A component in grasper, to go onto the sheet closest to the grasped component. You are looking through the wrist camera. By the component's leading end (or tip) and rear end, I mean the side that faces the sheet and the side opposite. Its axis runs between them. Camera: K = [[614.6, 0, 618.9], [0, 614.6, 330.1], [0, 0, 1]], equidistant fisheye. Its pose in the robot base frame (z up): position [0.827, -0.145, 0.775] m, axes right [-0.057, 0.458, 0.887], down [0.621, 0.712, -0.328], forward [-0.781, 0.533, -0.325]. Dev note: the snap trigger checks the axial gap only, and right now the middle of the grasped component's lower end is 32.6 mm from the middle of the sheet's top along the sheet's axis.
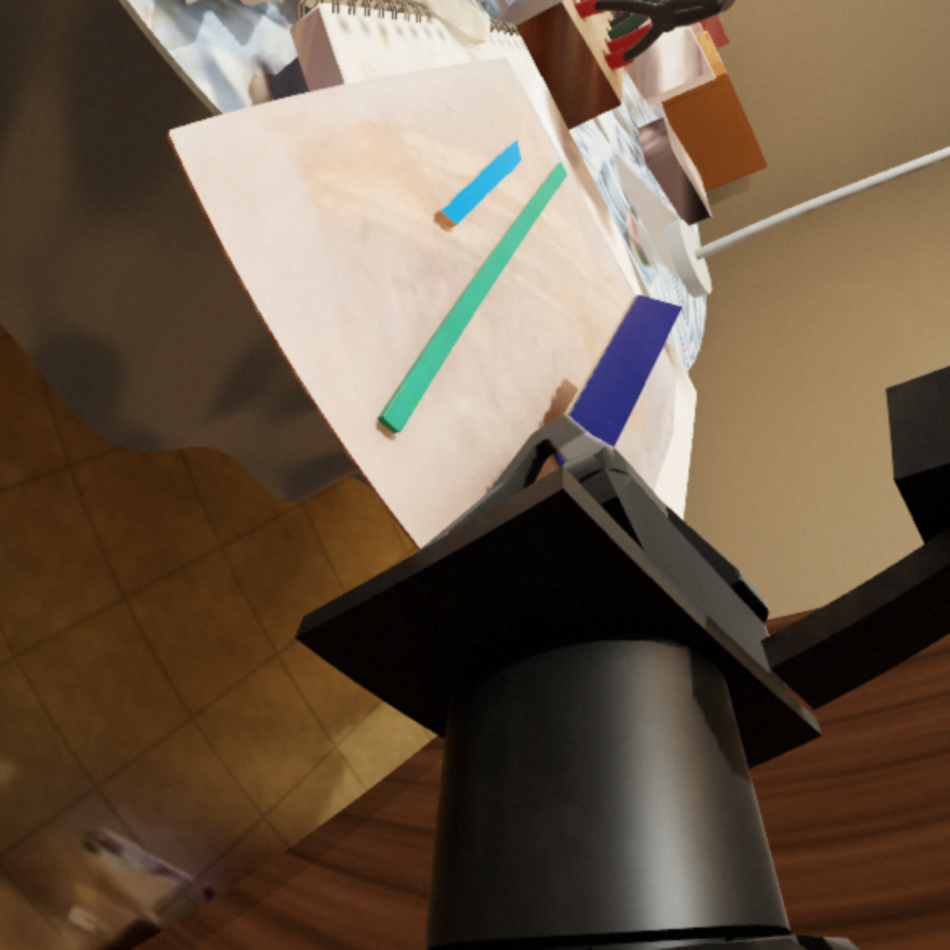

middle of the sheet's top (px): (547, 321)
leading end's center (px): (619, 369)
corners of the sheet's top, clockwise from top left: (143, 135), (515, 55), (680, 381), (619, 761)
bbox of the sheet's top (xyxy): [143, 55, 680, 761]
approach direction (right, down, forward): [-0.89, 0.33, 0.33]
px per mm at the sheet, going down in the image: 2.3
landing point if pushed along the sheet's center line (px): (546, 394)
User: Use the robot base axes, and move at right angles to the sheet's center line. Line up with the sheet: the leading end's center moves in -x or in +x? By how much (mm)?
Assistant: -x, 36.3 mm
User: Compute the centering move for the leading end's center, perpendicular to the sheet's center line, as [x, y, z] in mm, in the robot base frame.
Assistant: [-36.3, -9.3, 0.0]
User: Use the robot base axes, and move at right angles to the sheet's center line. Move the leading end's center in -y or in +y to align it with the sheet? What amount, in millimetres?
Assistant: -y, 9.3 mm
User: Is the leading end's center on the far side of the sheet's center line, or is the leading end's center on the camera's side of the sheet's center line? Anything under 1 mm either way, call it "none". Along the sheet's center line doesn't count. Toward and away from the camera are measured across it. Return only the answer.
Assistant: camera's side
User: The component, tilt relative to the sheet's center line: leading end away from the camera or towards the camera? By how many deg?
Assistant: away, 19.0°
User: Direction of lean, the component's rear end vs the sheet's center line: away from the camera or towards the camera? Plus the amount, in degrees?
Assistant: towards, 19.0°
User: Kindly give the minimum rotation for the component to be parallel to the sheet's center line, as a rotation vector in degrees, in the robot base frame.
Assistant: [-12, -15, 0]
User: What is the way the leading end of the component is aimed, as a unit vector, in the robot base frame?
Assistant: [-0.25, 0.21, -0.95]
